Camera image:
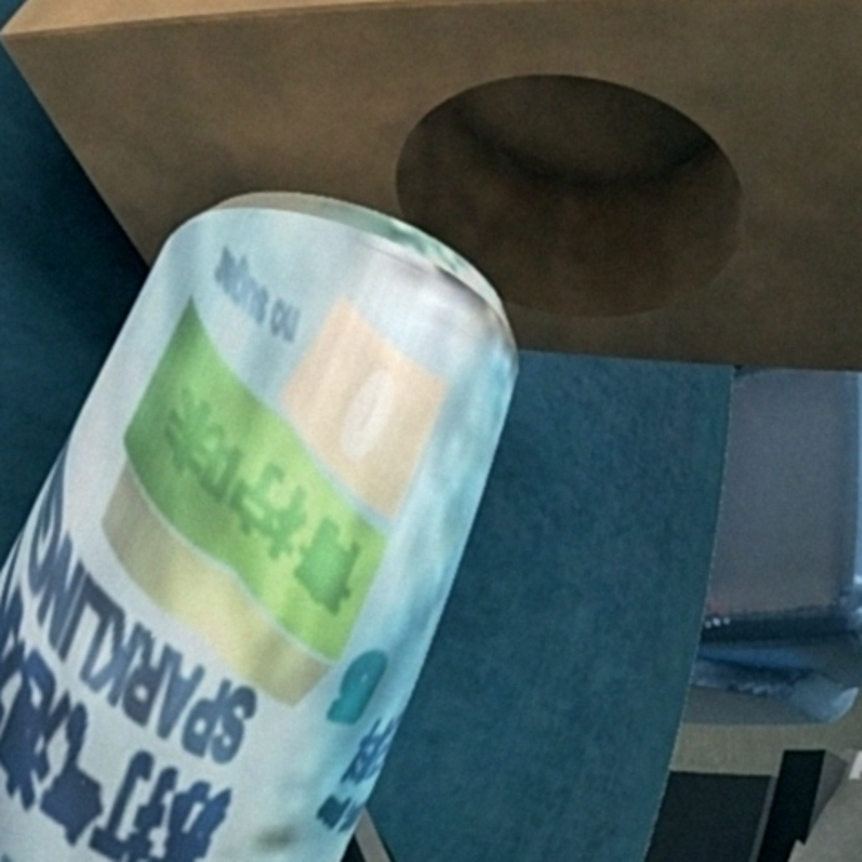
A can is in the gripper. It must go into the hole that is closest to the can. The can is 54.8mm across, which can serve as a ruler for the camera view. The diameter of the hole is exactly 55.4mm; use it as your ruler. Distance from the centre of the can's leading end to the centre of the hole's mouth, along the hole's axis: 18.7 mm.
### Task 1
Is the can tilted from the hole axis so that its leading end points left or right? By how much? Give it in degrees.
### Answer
1 degree right
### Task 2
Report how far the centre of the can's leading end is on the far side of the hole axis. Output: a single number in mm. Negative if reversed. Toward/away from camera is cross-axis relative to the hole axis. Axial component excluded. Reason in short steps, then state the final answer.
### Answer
Leading end at [350, 284], hole at [567, 213]
Gap along the axis ≈ 18.7 mm
Pushed straight in, it lands at [385, 192]
Its miss has a component of 28.0 px to the far side
Scale that way ≈ 4.06 px/mm
Offset = 28.0 / 4.06 = 6.9 mm
Answer: 6.9
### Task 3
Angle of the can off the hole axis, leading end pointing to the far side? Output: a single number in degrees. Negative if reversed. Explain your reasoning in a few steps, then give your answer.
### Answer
If it were straight, the can would be seen about 58° from end-on
It's seen about 65° from end-on
Its rear end leans 65 - 58 = 7° to the far side, so its leading end points to the near side
Answer: -7
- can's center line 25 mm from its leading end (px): [290, 436]
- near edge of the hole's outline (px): [616, 83]
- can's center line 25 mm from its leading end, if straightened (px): [293, 430]
